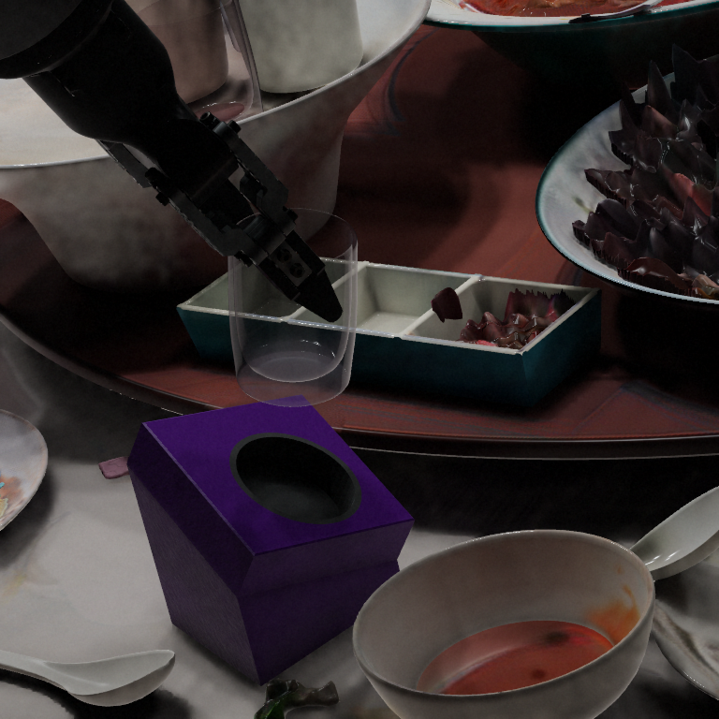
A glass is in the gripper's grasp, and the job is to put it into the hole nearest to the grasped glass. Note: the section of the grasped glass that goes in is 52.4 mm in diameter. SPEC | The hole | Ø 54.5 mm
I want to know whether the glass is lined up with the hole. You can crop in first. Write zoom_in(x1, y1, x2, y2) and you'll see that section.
zoom_in(20, 200, 400, 580)
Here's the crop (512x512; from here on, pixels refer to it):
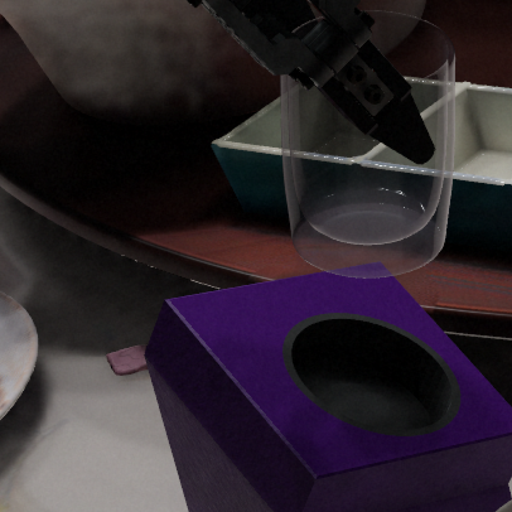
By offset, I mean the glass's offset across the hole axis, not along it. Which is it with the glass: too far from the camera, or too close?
Too far from the camera, 13.3 mm.
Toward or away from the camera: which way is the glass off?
Away from the camera
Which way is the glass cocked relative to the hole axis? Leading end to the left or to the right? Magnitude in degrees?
right, 19°
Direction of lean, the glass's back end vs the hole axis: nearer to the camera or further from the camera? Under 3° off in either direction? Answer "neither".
neither
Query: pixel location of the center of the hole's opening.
(372, 373)
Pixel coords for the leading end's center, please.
(368, 240)
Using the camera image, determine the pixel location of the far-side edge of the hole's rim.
(389, 328)
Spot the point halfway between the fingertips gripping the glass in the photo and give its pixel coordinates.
(383, 121)
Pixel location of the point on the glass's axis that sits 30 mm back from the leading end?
(368, 158)
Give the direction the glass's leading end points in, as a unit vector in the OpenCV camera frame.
[-0.01, 0.86, 0.50]
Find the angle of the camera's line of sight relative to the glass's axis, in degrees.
59°
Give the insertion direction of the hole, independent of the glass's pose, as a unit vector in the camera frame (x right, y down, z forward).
[-0.33, 0.78, 0.54]
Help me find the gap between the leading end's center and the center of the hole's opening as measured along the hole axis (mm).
38.3 mm
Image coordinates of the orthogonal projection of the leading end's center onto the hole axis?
(410, 282)
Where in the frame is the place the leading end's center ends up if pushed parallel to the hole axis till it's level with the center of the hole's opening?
(331, 331)
